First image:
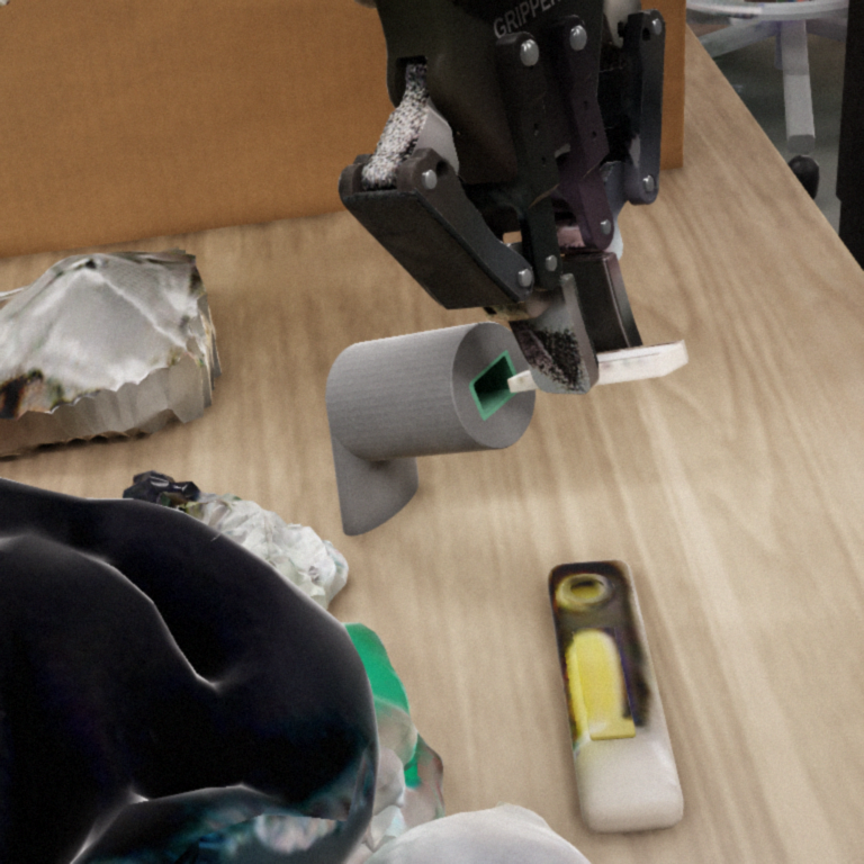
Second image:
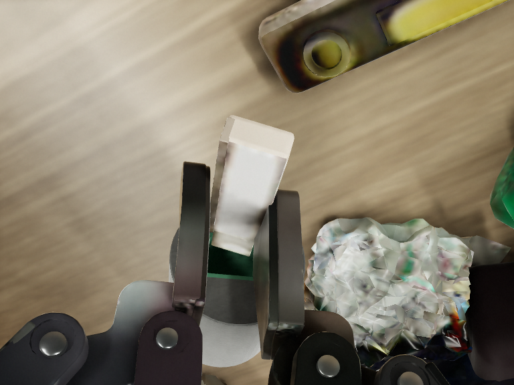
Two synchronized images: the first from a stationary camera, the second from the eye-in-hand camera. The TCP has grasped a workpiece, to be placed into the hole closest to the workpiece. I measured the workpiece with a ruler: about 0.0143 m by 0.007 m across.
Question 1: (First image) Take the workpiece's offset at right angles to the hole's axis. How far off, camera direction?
2.9 mm too far from the camera.
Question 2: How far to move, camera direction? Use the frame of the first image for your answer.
2.9 mm toward the camera.
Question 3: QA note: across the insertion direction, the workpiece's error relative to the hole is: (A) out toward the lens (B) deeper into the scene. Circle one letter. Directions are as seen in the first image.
B
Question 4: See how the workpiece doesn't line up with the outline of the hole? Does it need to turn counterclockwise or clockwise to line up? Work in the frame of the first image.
counterclockwise
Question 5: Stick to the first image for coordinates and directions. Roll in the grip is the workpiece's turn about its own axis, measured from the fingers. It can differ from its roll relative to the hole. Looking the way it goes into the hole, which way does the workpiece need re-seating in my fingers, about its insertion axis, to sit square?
Counterclockwise
